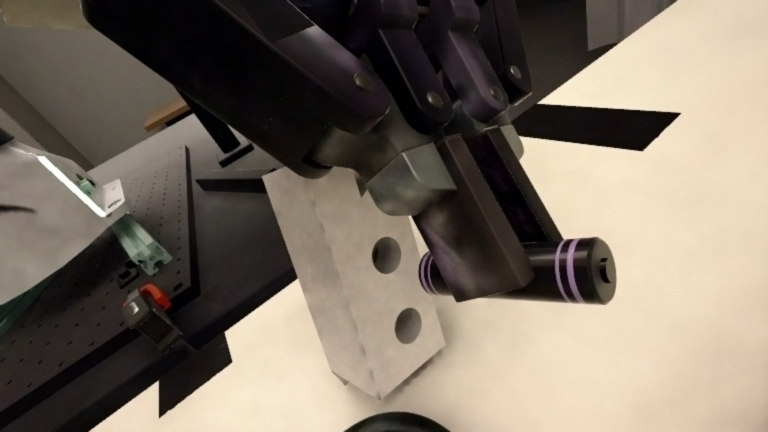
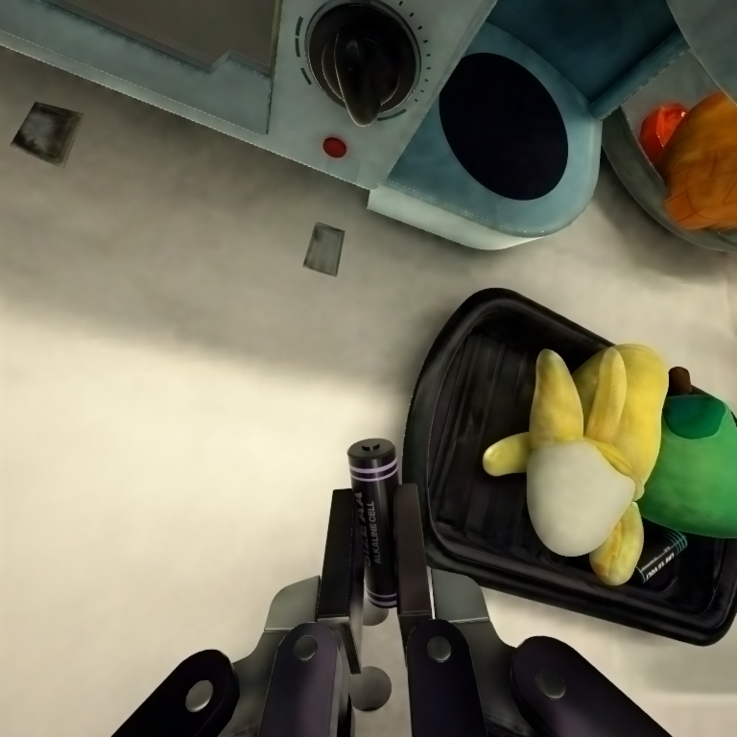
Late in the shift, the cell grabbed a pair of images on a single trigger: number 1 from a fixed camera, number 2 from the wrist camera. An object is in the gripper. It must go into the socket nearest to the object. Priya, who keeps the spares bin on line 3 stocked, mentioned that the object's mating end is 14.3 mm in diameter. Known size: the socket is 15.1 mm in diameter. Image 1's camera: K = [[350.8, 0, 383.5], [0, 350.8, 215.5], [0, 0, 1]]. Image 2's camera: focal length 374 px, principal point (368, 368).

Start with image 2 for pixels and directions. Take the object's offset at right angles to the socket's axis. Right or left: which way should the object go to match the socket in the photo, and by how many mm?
Left, 8.4 mm
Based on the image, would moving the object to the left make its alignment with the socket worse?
No
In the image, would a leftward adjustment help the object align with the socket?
Yes
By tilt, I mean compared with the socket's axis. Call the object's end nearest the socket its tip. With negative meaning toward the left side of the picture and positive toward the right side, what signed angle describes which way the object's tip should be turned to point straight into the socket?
-3°
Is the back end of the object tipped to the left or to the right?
left
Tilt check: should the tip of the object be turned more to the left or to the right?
left
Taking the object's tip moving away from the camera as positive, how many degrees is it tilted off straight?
4°
